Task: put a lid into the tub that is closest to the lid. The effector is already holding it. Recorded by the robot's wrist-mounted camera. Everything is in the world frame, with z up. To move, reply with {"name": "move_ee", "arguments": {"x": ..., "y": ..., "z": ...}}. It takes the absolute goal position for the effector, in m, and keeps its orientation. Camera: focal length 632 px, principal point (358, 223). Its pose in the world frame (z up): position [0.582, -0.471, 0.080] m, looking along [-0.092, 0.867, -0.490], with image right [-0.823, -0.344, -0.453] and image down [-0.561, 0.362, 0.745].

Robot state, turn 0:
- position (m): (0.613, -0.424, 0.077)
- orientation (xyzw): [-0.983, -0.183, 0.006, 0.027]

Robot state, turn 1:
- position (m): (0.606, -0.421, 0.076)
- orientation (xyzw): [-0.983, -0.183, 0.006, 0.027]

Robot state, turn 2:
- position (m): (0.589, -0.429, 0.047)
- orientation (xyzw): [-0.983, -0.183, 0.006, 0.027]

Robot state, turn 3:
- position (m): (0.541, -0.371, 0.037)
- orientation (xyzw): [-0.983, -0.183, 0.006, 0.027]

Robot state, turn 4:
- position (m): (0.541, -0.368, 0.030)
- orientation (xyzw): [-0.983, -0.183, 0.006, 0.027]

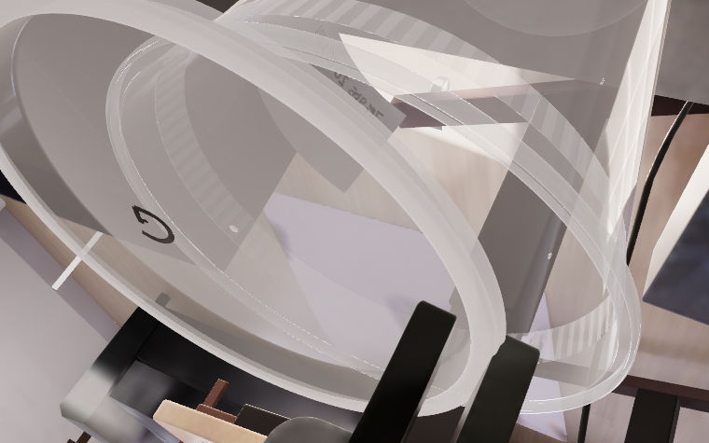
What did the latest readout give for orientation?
[-0.983, -0.183, 0.006, 0.027]
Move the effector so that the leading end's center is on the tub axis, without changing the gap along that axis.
{"name": "move_ee", "arguments": {"x": 0.517, "y": -0.368, "z": 0.030}}
